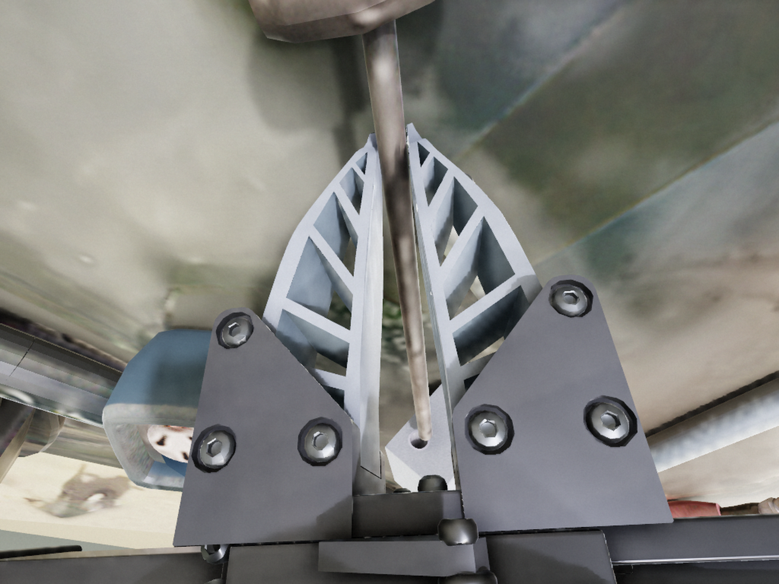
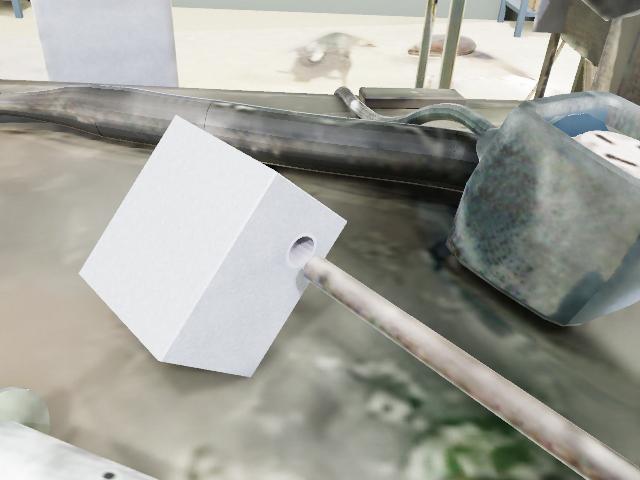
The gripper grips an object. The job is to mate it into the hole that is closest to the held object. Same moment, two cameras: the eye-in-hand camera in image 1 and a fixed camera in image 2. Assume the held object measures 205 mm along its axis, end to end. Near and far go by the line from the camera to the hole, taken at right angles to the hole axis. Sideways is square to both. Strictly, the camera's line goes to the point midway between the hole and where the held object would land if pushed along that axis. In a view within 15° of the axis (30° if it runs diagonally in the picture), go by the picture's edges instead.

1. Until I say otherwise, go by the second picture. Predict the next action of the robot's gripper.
Move the object 2.0 mm toward the top of the picture and 3.7 mm further from the camera. Then slide it straight in.
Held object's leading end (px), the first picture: (425, 434)
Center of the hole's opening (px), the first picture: (418, 440)
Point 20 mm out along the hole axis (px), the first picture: (416, 421)
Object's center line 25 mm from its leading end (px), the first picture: (422, 409)
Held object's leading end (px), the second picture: (311, 266)
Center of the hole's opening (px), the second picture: (301, 250)
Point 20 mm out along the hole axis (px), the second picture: (352, 284)
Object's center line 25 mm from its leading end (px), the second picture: (381, 314)
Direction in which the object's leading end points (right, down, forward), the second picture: [-0.68, -0.44, 0.59]
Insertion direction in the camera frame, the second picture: [-0.68, -0.43, 0.59]
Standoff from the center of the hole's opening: 8.5 mm
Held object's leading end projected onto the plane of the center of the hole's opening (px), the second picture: (290, 252)
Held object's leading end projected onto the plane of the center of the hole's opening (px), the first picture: (426, 442)
